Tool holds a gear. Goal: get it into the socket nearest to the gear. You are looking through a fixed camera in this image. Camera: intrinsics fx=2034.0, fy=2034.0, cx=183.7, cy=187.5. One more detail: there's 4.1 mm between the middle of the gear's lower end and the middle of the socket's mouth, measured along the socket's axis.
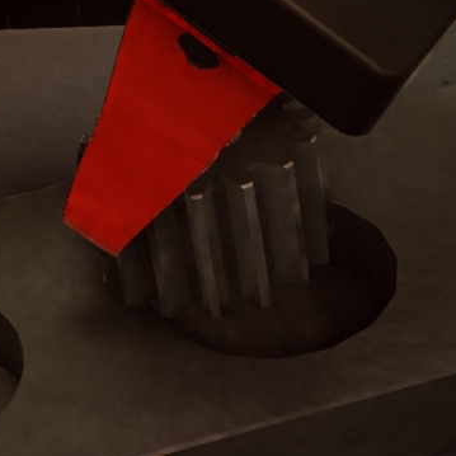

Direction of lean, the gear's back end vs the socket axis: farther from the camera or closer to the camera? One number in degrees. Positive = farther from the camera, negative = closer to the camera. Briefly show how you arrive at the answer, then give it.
Leading end at [218, 251]
10 mm back along its center line: [210, 205]
If it were straight, that would be at [214, 208]
The difference has a component of 3.9 px farther from the camera
At about 3.5 px/mm, that's 3.9 / 3.5 = 1.1 mm
Its back end leans asin(1.1 / 10) = 6° that way, so its leading end points closer to the camera
Answer: 6
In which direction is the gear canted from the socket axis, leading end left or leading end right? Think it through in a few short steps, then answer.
Leading end at [218, 251]
10 mm back along its center line: [210, 205]
If it were straight, that would be at [214, 208]
The difference has a component of 3.6 px left
At about 5.64 px/mm, that's 3.6 / 5.64 = 0.6 mm
Its back end leans asin(0.6 / 10) = 3° that way, so its leading end points right
Answer: Right
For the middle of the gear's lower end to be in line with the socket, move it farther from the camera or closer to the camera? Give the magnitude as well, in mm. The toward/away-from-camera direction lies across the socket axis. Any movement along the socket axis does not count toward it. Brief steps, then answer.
Leading end at [218, 251], socket at [272, 273]
Gap along the axis ≈ 4.1 mm
Pushed straight in, it lands at [220, 268]
Its miss has a component of 8.5 px farther from the camera
Scale that way ≈ 3.58 px/mm
Offset = 8.5 / 3.58 = 2.4 mm
Answer: Closer, 2.4 mm
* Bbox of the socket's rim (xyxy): [149, 195, 396, 357]
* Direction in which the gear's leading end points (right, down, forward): [0.15, 0.84, 0.52]
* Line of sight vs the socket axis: 50°
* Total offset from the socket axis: 9.7 mm
